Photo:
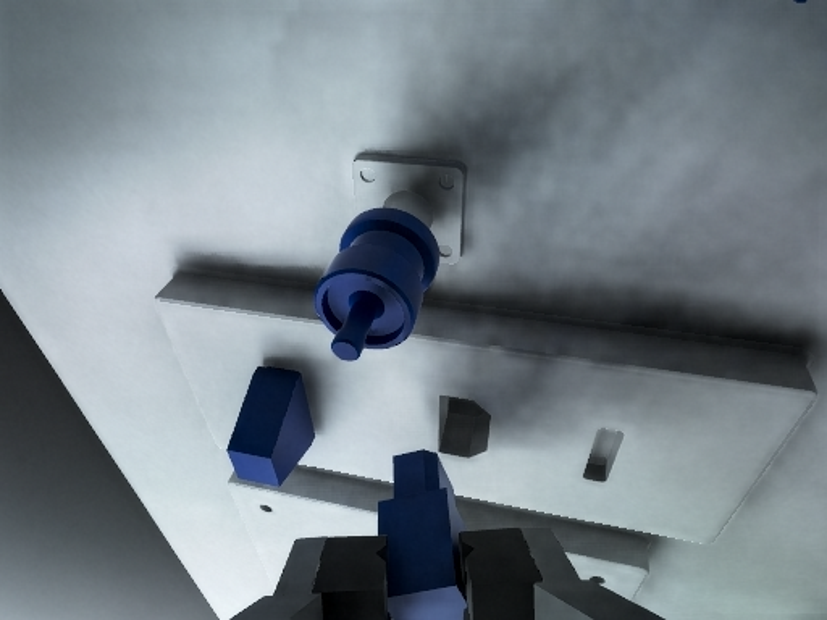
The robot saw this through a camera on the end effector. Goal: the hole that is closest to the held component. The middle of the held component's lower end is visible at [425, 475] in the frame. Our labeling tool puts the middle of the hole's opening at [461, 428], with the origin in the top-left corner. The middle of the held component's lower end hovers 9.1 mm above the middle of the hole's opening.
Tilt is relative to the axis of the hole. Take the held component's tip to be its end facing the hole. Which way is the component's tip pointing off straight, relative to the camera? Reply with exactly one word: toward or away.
away
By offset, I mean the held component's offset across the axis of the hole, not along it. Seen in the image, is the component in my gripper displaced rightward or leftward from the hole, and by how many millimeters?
Leftward, 5 mm
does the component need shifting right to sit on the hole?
yes
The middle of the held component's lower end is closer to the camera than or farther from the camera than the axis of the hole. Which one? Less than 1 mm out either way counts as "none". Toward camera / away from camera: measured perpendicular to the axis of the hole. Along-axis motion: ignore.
farther
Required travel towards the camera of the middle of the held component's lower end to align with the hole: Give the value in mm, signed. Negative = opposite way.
5
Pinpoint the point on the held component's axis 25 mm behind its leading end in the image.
[434, 612]
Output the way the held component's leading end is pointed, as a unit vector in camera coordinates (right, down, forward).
[-0.04, -0.63, 0.78]
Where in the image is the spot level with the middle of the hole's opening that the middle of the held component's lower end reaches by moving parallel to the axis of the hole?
[434, 438]
